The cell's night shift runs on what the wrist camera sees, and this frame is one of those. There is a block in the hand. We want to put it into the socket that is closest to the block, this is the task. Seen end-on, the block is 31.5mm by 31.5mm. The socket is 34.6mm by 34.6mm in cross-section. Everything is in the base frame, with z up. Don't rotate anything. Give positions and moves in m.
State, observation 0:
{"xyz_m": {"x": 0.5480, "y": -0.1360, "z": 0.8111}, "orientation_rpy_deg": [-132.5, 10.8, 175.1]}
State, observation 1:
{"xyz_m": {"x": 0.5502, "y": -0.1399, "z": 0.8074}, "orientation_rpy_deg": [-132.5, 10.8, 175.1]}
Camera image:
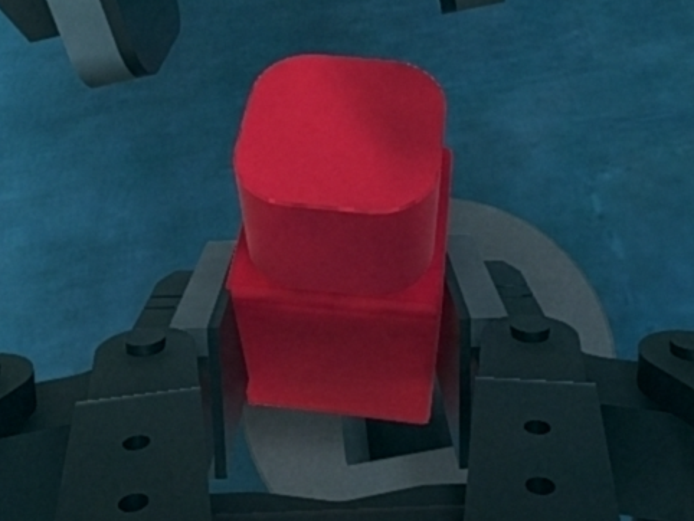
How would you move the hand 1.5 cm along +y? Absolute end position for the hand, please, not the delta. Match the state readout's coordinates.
{"x": 0.5502, "y": -0.1249, "z": 0.8074}

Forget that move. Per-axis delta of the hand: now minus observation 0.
{"x": 0.0022, "y": -0.0039, "z": -0.0037}
